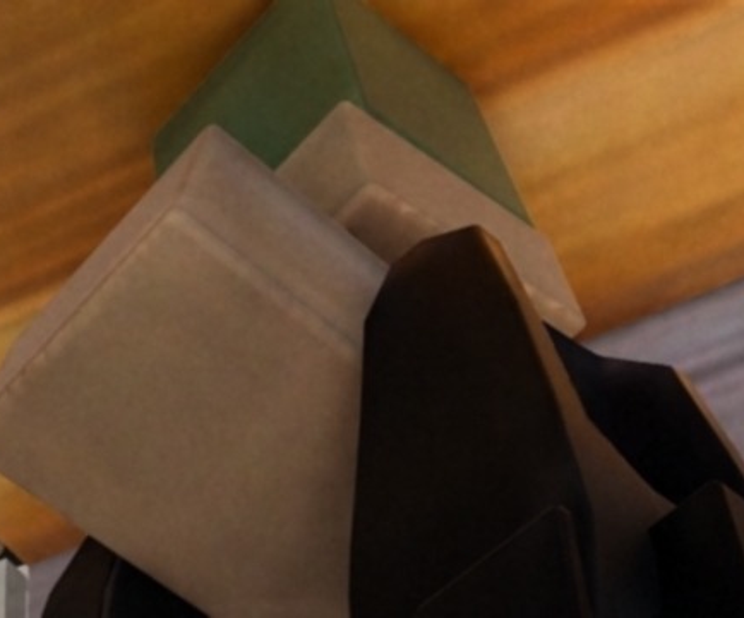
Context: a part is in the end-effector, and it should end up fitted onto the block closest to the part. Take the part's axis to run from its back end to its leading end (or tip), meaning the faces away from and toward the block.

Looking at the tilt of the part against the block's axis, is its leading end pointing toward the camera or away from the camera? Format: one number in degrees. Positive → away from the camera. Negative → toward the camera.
13
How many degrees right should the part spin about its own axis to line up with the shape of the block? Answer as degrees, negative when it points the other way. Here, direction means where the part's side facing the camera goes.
1
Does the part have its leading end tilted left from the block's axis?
No
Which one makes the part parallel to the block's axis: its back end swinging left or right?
Right
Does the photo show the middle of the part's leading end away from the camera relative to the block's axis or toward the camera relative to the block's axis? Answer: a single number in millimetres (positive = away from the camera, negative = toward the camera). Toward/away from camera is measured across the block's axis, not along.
-2
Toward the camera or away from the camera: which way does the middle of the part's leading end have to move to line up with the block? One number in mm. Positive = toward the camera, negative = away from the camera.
-2
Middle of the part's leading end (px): [378, 442]
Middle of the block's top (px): [381, 358]
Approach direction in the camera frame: [-0.17, -0.66, 0.73]
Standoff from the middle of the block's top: 12 mm
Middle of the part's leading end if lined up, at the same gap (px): [407, 450]
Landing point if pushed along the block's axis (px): [354, 350]
